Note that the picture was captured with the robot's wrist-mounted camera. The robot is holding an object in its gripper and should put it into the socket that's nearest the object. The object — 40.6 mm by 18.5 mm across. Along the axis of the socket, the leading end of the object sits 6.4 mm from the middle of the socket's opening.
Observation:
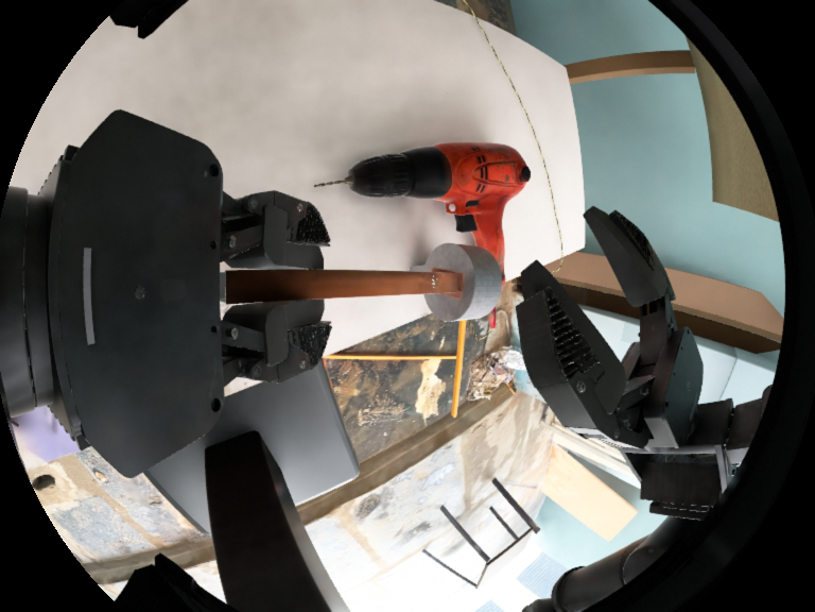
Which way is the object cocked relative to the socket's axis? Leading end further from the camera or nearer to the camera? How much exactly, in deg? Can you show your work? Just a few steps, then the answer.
Leading end at [440, 282]
50 mm back along its center line: [403, 282]
If it were straight, that would be at [397, 282]
The difference has a component of 4.8 px nearer to the camera
At about 0.63 px/mm, that's 4.8 / 0.63 = 7.6 mm
Its tail end leans asin(7.6 / 50) = 9° that way, so its leading end points further from the camera
Answer: 9° further

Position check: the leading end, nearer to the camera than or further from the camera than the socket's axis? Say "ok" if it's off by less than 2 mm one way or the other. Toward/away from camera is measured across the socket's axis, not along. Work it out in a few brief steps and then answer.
Leading end at [440, 282], socket at [445, 282]
Gap along the axis ≈ 6.4 mm
Pushed straight in, it lands at [445, 282]
Its miss has a component of 0.0 px nearer to the camera
Scale that way ≈ 0.67 px/mm
Offset = 0.0 / 0.67 = 0.0 mm
Answer: ok

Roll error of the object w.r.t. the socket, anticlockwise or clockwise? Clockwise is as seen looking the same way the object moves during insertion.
anticlockwise

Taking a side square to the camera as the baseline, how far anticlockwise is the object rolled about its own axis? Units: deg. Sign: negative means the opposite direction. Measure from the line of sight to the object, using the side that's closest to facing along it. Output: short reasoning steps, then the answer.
Across its leading end, its midline runs from [440, 291] to [441, 272]
Square to the camera, that would run from [440, 291] to [440, 272]
So it's rolled about 2° clockwise
Answer: -2

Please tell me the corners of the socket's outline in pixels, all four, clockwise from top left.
[432, 267], [463, 273], [460, 298], [430, 289]

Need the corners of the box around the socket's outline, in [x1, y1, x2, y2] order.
[430, 267, 463, 298]

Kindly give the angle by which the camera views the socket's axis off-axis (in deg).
48

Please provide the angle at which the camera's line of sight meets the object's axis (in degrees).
40

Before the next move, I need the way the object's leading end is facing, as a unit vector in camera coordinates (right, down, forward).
[0.73, -0.06, 0.68]
